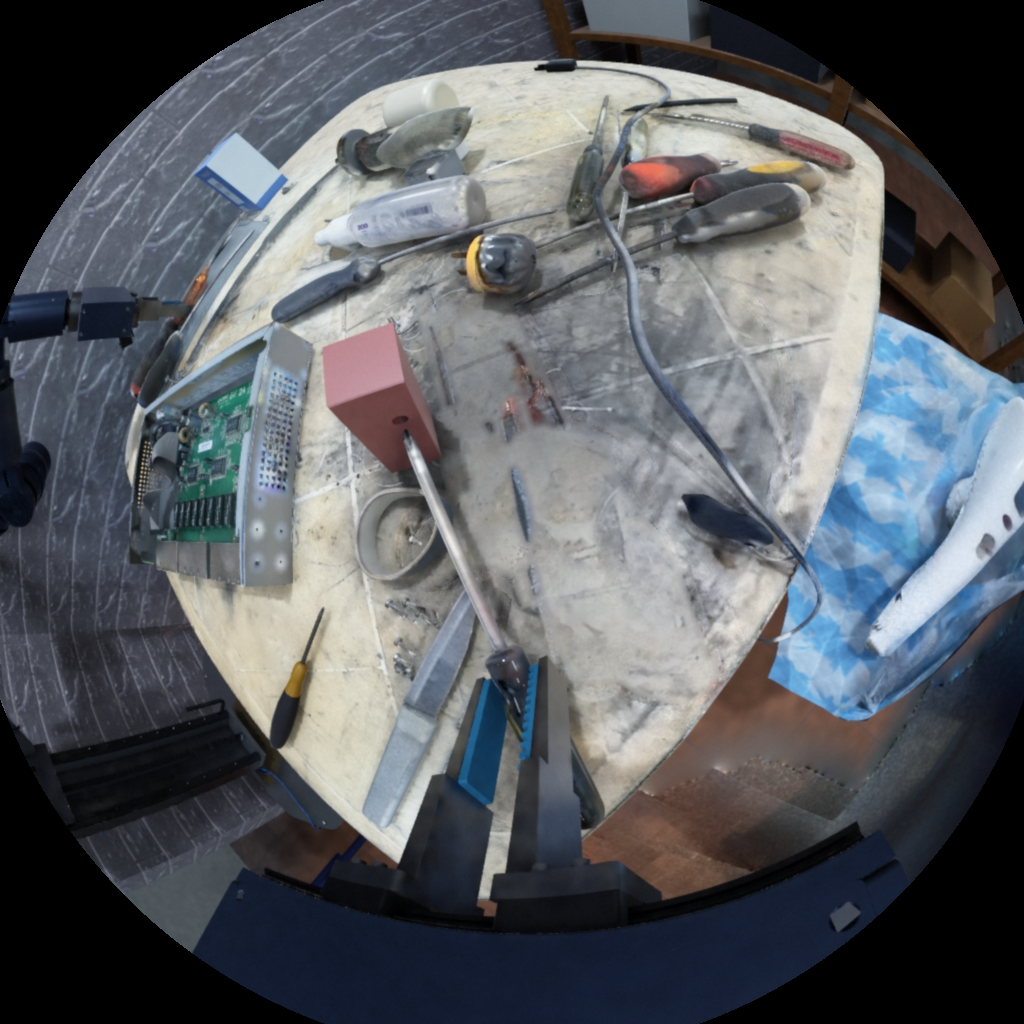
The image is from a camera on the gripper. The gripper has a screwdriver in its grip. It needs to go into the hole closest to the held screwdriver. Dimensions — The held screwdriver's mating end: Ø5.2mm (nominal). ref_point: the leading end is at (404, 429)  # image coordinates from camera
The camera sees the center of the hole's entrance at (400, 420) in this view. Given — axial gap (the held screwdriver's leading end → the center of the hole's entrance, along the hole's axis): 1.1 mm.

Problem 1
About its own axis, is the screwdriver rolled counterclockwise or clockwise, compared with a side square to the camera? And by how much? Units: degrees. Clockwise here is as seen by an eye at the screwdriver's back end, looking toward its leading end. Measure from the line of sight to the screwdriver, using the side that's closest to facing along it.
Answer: Unclear from this view: somewhere between 23° clockwise and 16° counterclockwise. I'd look again from closer, or from another side.
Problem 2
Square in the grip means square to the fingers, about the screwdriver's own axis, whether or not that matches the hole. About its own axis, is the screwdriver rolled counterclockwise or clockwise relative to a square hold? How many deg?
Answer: Hard to tell from this view: somewhere between 19° clockwise and 19° counterclockwise. I'd look again from closer, or from another side.
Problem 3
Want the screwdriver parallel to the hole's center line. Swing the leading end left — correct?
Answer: no
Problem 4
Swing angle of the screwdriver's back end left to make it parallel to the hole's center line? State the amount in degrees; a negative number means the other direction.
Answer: +8
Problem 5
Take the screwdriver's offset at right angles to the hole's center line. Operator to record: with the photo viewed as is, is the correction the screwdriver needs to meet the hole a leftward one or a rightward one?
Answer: Leftward
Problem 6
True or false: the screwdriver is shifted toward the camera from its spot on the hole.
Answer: False
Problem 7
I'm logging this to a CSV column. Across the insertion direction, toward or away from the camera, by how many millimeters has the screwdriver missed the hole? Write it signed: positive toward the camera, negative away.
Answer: -7.3
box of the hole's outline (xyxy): [391, 415, 408, 424]
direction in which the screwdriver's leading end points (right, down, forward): [-0.42, -0.89, 0.16]
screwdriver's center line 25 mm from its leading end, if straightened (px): (417, 483)
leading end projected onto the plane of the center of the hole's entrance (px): (404, 427)
